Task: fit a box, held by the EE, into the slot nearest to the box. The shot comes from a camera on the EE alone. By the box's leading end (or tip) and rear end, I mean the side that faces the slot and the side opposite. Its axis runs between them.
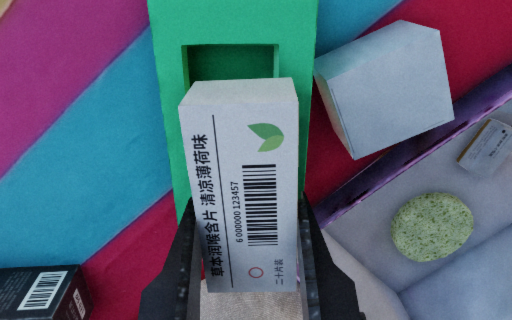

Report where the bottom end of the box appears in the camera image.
(249, 172)

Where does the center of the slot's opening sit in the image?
(233, 141)

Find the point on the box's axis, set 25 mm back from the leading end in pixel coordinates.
(245, 210)

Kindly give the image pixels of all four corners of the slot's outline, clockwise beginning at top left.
(179, 44), (279, 43), (274, 215), (197, 218)

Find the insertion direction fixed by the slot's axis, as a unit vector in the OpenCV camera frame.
[-0.07, -0.47, 0.88]

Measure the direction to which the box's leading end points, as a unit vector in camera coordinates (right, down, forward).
[0.03, -0.47, 0.88]

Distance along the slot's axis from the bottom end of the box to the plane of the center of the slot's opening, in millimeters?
9 mm

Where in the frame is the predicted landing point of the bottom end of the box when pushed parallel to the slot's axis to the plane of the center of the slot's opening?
(248, 161)

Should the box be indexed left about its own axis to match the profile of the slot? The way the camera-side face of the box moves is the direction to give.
No

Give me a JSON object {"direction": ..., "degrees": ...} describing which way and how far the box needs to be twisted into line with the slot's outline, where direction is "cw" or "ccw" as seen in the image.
{"direction": "cw", "degrees": 3}

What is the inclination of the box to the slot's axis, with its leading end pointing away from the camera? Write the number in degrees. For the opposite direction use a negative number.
0

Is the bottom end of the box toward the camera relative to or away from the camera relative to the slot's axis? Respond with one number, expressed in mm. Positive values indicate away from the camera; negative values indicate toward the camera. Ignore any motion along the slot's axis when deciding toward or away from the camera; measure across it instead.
10

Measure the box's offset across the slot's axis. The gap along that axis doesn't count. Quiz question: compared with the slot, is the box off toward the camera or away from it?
Away from it
